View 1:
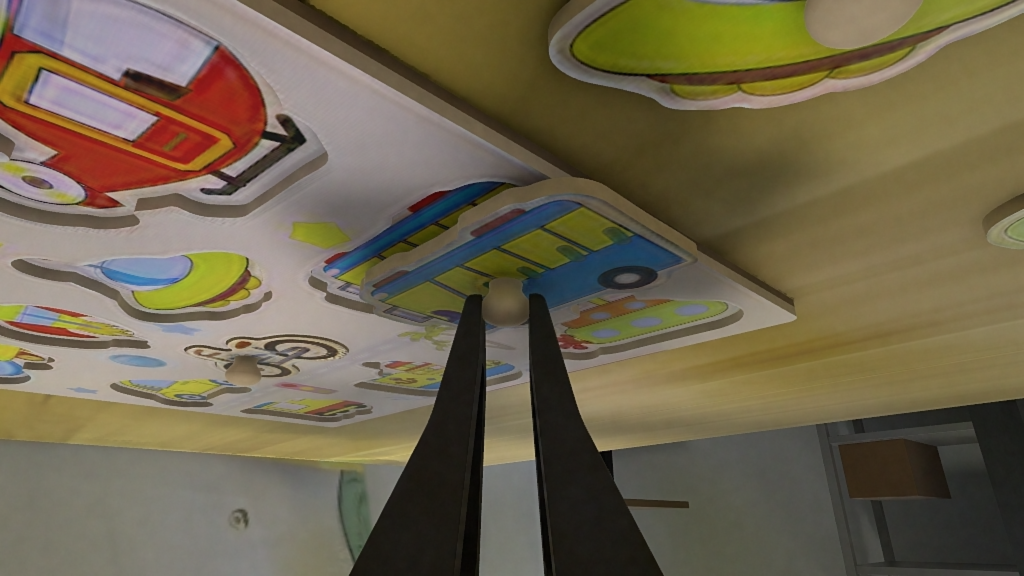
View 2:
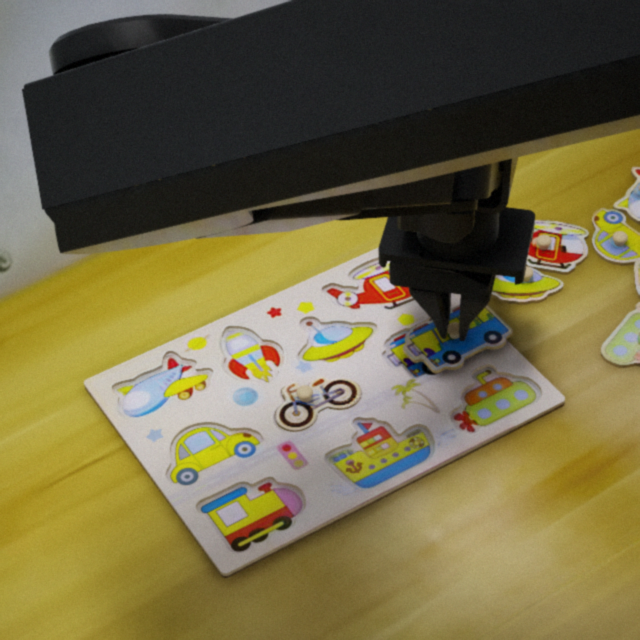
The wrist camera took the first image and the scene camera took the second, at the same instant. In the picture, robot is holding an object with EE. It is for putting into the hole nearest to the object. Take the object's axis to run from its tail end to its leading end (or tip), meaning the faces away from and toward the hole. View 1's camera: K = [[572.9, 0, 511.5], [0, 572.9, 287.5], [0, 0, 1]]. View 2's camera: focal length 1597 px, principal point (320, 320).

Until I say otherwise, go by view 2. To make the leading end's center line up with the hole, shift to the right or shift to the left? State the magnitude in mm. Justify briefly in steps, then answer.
Leading end at (455, 339), hole at (435, 343)
Gap along the axis ≈ 2.4 mm
Pushed straight in, it lands at (455, 341)
Its miss has a component of 20.0 px to the right
Scale that way ≈ 1.34 px/mm
Offset = 20.0 / 1.34 = 14.9 mm
So: 14.9 mm left
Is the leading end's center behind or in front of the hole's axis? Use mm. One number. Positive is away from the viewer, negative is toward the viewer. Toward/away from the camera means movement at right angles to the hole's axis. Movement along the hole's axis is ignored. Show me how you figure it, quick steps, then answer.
View 2: leading end at (455, 339), hole at (435, 343)
View 1: leading end at (507, 273), hole at (450, 273)
Let g be the gap along the axis, d the offset away from view 2's camera, and s the offset to the right in view 2
s ≈ 14.9 mm
In view 2 it looks 3.3 mm out along the axis: 0.69 g + 0.73 d - 0.01 s = 3.3
In view 1 it looks -0.6 mm out along the axis: 0.91 g - 0.39 d - 0.12 s = -0.6
Solving: g = 2.4 mm, d = 2.5 mm
So: 2.5
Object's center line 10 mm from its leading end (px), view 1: (507, 312)
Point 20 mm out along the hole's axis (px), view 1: (447, 350)
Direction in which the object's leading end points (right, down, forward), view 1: [0.00, -0.92, 0.39]
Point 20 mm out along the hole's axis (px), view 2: (435, 325)
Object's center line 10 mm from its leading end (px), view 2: (455, 330)
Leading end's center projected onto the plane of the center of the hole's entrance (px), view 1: (507, 264)
